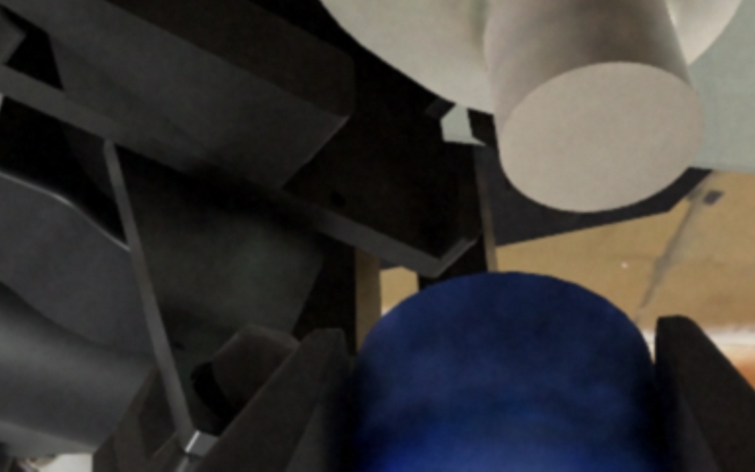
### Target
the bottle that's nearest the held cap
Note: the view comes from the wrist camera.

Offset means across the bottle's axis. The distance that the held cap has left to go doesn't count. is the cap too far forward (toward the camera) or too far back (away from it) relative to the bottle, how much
too far forward, 3 mm
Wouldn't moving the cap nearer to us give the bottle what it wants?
No
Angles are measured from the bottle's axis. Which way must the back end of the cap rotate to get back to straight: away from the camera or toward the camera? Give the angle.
Away from the camera, 11.5°
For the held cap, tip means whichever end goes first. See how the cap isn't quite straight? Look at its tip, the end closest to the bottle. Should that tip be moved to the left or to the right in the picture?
Left
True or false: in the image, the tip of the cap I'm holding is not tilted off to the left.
True
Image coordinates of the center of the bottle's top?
[603, 141]
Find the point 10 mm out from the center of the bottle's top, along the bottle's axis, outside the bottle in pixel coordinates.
[618, 205]
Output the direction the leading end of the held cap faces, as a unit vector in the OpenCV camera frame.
[-0.04, -0.51, 0.86]
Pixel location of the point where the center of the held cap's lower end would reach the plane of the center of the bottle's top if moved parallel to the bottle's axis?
[473, 147]
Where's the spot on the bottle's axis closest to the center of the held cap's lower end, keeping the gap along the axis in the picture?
[660, 375]
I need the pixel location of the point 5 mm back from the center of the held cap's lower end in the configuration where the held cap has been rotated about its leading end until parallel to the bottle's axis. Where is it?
[510, 435]
